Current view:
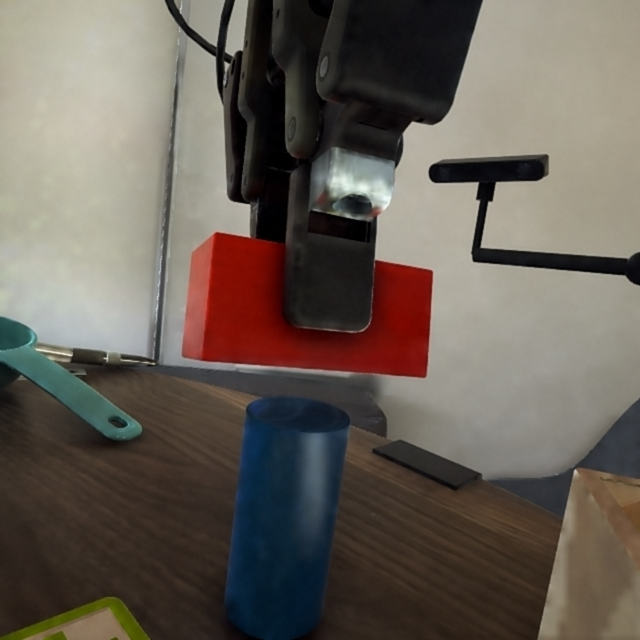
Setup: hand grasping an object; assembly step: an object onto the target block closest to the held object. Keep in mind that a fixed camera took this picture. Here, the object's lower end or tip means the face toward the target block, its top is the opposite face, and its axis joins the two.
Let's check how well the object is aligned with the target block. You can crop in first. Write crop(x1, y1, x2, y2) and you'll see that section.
crop(110, 280, 450, 620)
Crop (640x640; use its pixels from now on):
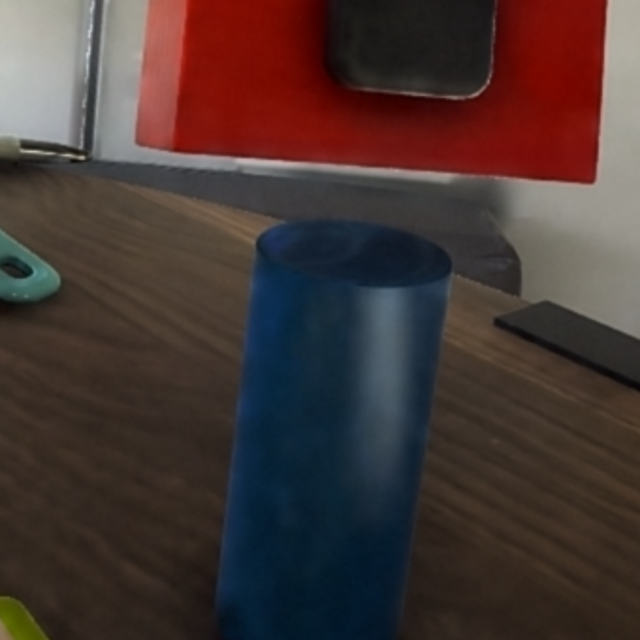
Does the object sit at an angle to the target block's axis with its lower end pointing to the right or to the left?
Right
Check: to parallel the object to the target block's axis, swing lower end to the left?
Yes
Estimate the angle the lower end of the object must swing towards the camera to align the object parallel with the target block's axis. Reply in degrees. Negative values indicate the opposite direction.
-13
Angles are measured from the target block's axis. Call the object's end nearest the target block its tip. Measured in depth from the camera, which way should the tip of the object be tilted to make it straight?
Away from the camera
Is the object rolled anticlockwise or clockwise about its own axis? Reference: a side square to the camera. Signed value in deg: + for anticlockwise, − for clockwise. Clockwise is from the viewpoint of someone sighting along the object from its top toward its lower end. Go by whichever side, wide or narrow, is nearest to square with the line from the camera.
22
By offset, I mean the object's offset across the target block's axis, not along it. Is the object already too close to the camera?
Yes
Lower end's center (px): (362, 165)
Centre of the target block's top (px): (355, 249)
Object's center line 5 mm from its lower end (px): (365, 130)
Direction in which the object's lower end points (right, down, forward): [-0.08, 0.99, -0.07]
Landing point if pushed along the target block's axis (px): (351, 257)
